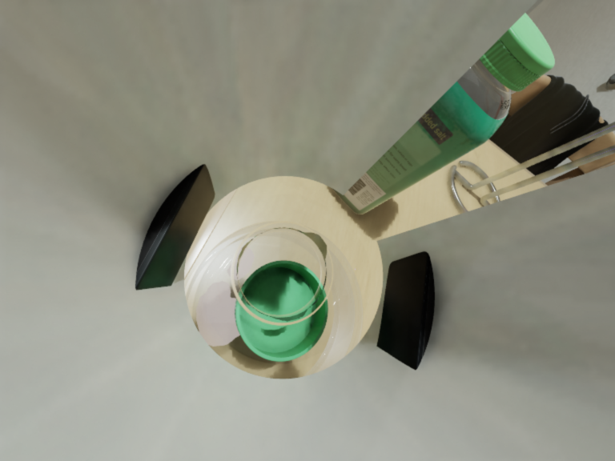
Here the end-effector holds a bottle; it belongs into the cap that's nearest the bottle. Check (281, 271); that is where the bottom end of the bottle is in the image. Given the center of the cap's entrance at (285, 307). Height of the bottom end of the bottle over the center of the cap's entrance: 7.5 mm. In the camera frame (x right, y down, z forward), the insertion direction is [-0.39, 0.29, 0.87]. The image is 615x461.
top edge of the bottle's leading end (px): (274, 232)
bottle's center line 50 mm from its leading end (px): (292, 268)
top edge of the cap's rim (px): (277, 263)
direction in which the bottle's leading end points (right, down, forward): [-0.20, 0.20, 0.96]
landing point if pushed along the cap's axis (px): (277, 273)
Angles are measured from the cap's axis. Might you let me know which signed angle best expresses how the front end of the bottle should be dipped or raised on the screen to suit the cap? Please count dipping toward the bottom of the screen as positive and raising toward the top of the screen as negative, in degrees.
+4°
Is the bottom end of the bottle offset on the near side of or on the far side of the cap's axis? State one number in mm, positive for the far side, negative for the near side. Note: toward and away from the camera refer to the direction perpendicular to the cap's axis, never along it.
-1.0
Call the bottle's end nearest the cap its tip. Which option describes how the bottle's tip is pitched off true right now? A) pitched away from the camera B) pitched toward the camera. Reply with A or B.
A
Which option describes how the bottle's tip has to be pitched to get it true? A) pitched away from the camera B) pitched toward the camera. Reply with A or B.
B
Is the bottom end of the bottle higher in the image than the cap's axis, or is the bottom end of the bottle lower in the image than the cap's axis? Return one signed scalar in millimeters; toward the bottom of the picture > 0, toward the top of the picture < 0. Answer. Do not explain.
-21.7
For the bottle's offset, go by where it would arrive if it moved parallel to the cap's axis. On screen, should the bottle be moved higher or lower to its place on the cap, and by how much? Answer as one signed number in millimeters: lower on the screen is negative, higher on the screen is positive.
-21.7 mm
